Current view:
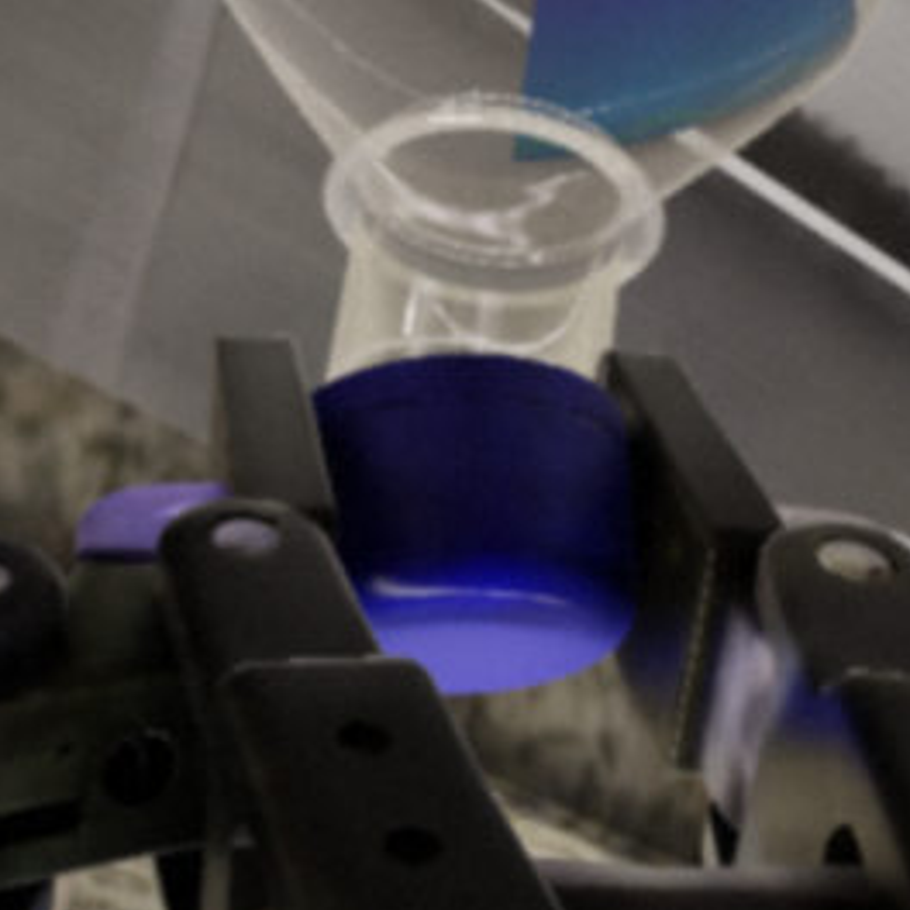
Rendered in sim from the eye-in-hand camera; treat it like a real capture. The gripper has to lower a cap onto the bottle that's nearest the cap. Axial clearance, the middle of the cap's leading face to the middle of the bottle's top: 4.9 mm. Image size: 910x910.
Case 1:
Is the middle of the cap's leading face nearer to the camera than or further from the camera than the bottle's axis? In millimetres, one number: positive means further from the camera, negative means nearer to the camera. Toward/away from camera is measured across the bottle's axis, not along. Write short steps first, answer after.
Leading end at (450, 433), bottle at (462, 404)
Gap along the axis ≈ 4.9 mm
Pushed straight on, it lands at (457, 385)
Its miss has a component of 17.7 px nearer to the camera
Scale that way ≈ 5.3 px/mm
Offset = 17.7 / 5.3 = 3.3 mm
=> -3.3

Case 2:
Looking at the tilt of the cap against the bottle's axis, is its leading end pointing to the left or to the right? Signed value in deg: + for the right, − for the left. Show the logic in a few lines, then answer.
Leading end at (450, 433)
10 mm back along its center line: (456, 538)
If it were straight, that would be at (434, 536)
The difference has a component of 22.2 px to the right
At about 11.82 px/mm, that's 22.2 / 11.82 = 1.9 mm
Its back end leans asin(1.9 / 10) = 11° that way, so its leading end points to the left
=> -11
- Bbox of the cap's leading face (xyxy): [280, 351, 622, 504]
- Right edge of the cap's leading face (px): (621, 431)
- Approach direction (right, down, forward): [0.20, -0.86, 0.47]
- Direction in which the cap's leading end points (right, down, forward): [0.01, -0.87, 0.49]
